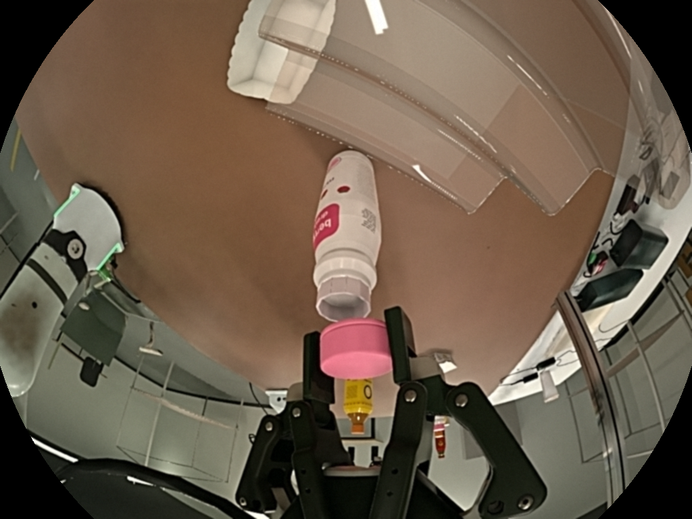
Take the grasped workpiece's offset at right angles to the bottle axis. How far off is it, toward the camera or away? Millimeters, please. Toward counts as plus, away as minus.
+7.9 mm
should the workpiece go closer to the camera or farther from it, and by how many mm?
farther from the camera, 7.9 mm
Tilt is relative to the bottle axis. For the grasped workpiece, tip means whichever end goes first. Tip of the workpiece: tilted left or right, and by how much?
Left by 4°
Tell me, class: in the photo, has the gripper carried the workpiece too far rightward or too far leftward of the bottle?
It has carried it too far rightward.
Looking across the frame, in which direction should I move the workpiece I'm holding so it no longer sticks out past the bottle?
To the left.
